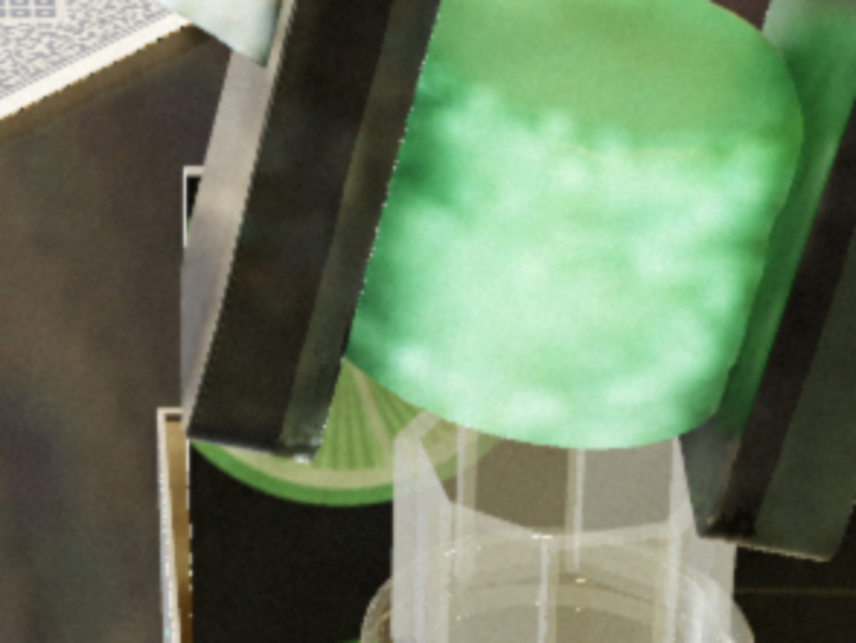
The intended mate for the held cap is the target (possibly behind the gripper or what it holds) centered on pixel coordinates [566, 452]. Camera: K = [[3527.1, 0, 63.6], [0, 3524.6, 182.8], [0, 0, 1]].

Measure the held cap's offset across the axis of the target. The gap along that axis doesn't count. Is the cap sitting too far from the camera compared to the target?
No
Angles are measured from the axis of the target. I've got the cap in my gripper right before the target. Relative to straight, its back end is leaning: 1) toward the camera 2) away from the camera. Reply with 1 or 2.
2
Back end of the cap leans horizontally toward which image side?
Right
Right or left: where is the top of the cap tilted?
right
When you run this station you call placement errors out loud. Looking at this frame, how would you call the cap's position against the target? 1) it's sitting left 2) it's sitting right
1
